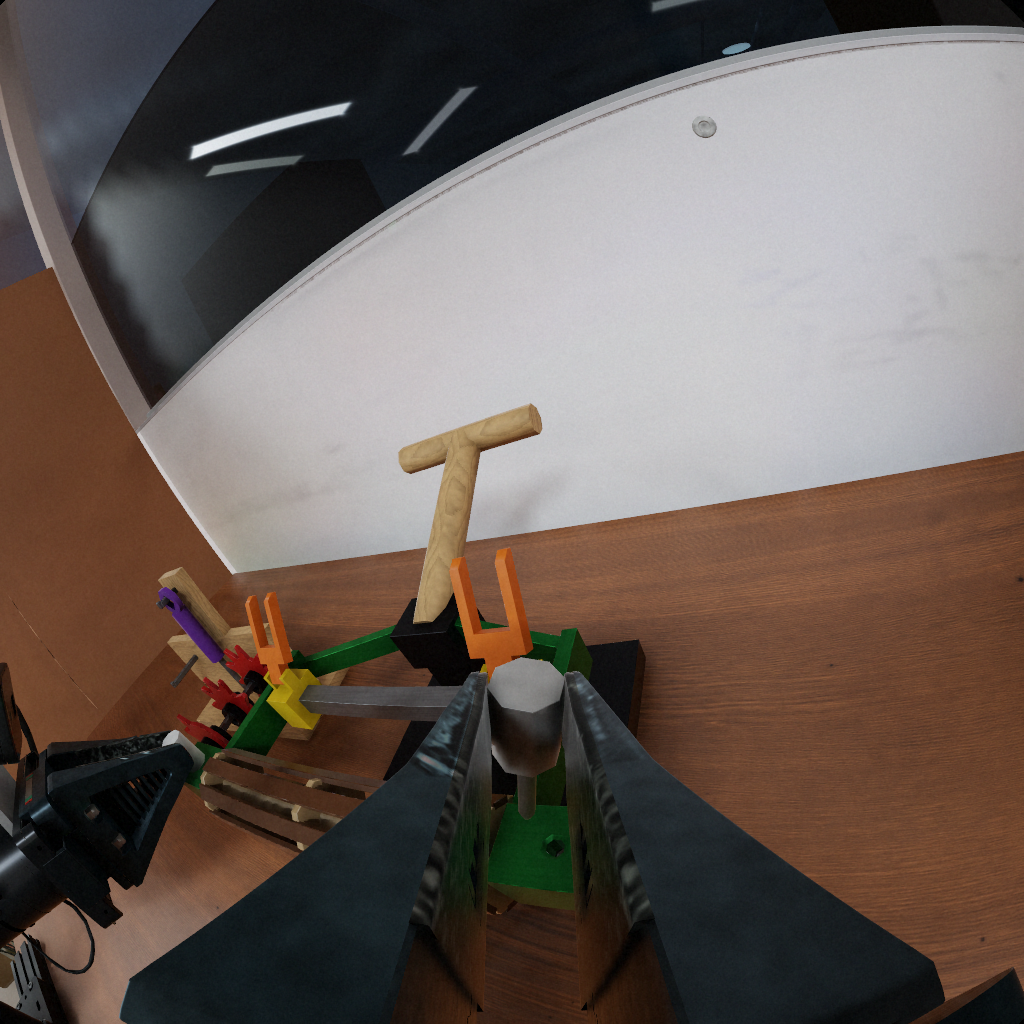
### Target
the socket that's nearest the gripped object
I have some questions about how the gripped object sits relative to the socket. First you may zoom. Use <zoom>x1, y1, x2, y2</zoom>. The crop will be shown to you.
<zoom>440, 710, 610, 880</zoom>
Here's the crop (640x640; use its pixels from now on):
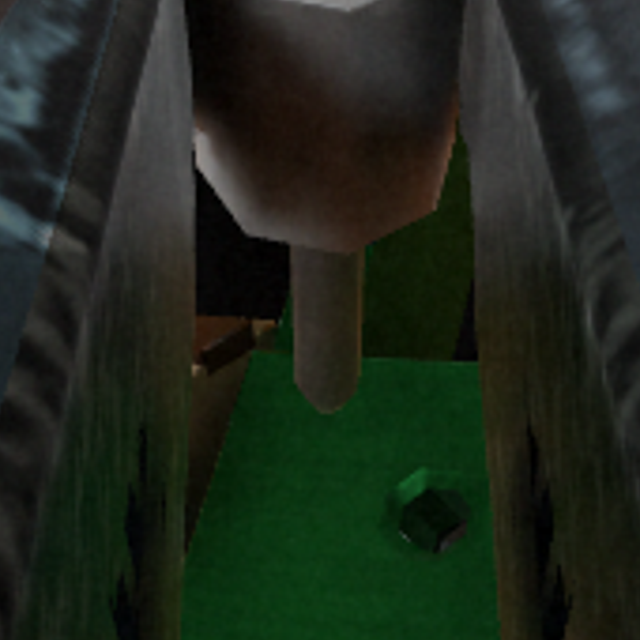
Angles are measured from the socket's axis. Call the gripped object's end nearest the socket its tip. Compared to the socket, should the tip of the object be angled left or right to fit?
Right.
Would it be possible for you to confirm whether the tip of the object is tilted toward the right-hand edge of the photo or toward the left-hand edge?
It is tilted toward the left-hand edge.
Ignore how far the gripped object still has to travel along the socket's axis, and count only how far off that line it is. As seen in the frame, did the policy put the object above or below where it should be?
Above
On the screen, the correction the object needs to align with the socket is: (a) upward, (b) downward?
(b) downward
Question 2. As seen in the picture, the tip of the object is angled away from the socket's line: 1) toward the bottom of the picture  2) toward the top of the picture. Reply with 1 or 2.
1
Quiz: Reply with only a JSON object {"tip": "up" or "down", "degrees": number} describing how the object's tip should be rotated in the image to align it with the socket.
{"tip": "up", "degrees": 1.6}
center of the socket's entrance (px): (429,514)
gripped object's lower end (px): (327,404)
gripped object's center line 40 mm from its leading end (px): (326,69)
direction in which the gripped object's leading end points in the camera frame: [0.02, 0.89, 0.45]
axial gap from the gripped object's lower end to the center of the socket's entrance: 19.5 mm
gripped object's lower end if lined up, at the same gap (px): (331,422)
